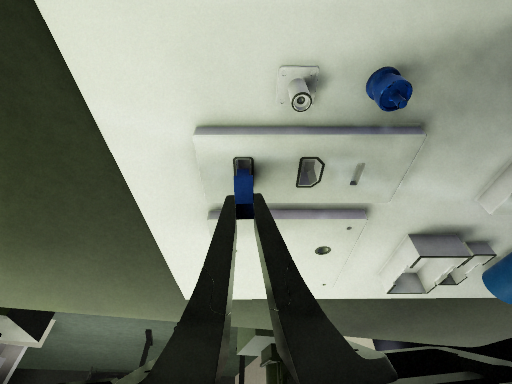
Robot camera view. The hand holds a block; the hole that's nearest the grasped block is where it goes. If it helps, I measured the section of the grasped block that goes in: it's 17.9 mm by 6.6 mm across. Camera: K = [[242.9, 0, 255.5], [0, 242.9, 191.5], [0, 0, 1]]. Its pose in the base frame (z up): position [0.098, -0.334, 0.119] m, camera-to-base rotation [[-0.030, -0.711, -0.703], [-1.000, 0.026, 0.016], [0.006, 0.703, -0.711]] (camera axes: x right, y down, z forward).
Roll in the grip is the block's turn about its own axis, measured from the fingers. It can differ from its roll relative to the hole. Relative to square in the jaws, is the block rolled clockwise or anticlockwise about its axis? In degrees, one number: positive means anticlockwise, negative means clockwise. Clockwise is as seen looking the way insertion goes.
-1

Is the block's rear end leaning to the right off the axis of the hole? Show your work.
Leading end at (243,182)
20 mm back along its center line: (244,204)
If it were straight, that would be at (241,209)
The difference has a component of 2.2 px to the right
At about 2.02 px/mm, that's 2.2 / 2.02 = 1.1 mm
Its rear end leans asin(1.1 / 20) = 3° that way, so its leading end points to the left
Answer: yes

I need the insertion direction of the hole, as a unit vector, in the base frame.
[0.00, 0.00, -1.00]

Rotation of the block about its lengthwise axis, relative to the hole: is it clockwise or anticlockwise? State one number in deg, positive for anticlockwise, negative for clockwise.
0

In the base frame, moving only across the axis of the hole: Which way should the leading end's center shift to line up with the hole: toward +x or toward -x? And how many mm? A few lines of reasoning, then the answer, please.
Move to the right ≈ 0.2 mm, along [-0.10, -1.00, 0.00]
Move further from the camera ≈ -3.5 mm, along [-1.00, 0.10, 0.00]
x: 0.2 × -0.1 + -3.5 × -1.0 = 3.5 mm
Answer: 3.5 mm +x

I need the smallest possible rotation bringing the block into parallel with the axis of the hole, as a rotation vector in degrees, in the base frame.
[-4, -10, 0]

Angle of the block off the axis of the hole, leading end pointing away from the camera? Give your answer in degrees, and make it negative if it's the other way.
10

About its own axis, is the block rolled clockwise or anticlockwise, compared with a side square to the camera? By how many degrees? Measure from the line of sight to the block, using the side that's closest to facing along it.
1° clockwise

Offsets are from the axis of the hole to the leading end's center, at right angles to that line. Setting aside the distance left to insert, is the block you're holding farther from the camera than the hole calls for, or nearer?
Farther

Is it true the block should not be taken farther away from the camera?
Yes
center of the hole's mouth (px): (243,173)
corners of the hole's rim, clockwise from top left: (236,159), (250,159), (250,186), (237,186)
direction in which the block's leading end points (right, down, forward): [-0.07, -0.56, 0.82]
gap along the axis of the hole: 3.7 mm
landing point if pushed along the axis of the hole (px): (243,178)
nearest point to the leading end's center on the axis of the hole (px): (243,177)
